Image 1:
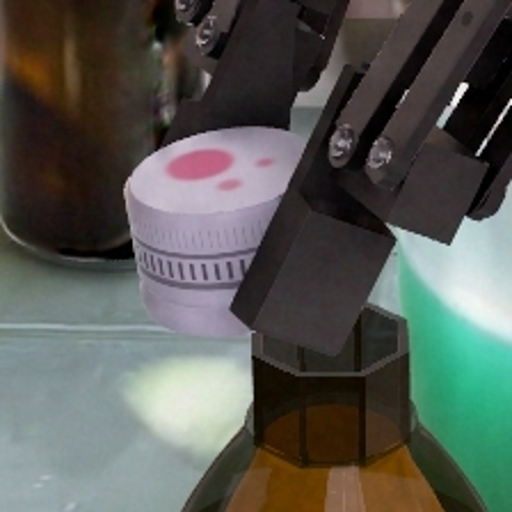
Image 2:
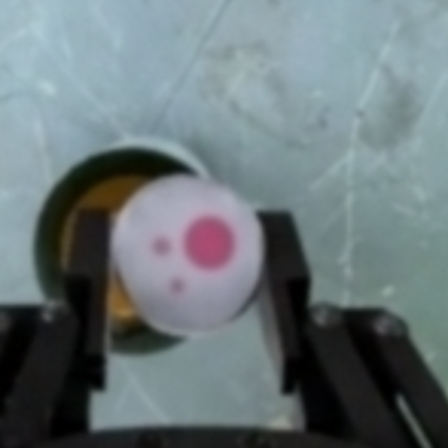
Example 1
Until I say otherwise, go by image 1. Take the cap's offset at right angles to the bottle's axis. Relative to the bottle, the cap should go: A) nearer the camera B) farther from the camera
A
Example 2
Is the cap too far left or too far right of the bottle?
left
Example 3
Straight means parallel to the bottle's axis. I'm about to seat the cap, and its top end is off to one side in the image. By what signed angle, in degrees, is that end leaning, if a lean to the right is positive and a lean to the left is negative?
-7°
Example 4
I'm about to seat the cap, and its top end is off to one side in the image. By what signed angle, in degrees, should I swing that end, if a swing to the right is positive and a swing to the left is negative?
7°
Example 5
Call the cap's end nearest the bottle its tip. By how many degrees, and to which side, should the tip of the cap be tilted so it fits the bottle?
7° to the left
